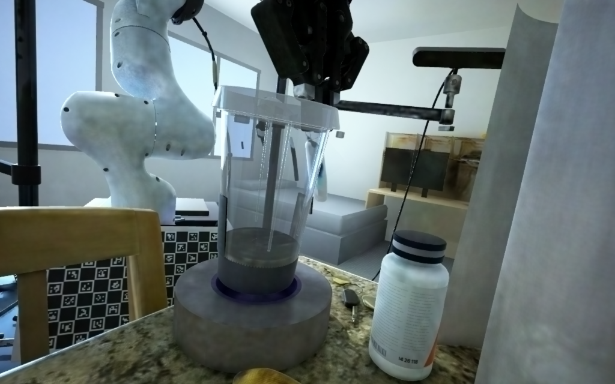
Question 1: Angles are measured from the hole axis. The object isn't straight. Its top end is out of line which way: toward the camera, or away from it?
toward
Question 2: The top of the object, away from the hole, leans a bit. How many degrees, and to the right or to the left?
2° to the right
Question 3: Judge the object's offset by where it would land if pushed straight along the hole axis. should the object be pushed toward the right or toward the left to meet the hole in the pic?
toward the right
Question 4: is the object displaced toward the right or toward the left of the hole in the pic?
toward the left
